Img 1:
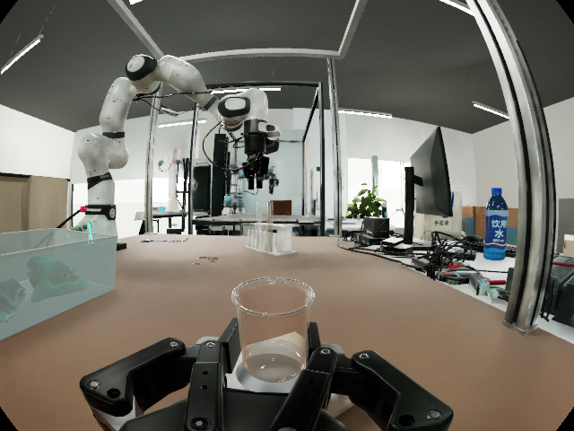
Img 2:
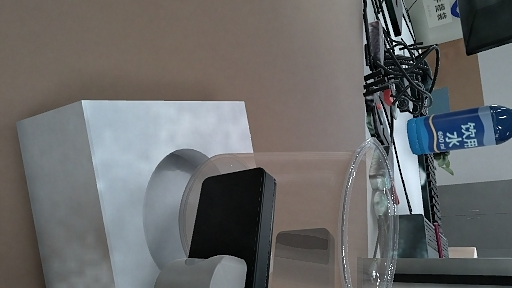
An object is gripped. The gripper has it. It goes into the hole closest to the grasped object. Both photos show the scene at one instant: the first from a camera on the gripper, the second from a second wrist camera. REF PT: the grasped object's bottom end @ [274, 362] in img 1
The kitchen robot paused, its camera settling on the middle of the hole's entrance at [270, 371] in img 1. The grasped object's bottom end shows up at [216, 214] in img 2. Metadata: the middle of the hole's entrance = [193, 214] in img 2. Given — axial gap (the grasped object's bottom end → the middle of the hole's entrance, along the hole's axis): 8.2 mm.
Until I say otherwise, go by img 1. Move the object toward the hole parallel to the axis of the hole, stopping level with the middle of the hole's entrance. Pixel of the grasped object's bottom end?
[274, 371]

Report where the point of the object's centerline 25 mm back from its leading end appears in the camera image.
[273, 336]

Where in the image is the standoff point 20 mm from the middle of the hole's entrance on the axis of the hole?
[269, 350]

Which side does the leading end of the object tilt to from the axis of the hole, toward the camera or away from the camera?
Away

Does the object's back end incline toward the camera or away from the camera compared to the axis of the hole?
Toward

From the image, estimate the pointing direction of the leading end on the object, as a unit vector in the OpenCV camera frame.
[-0.01, 0.99, 0.16]

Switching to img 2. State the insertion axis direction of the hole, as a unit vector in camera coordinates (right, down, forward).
[-0.85, 0.15, 0.50]

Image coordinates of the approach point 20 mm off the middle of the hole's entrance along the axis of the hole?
[238, 210]

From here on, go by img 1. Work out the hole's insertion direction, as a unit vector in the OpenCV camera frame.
[-0.01, 1.00, 0.02]

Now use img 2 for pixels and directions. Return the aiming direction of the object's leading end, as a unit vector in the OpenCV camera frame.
[-0.83, 0.03, 0.56]

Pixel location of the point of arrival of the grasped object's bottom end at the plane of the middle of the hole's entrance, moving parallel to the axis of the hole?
[199, 215]
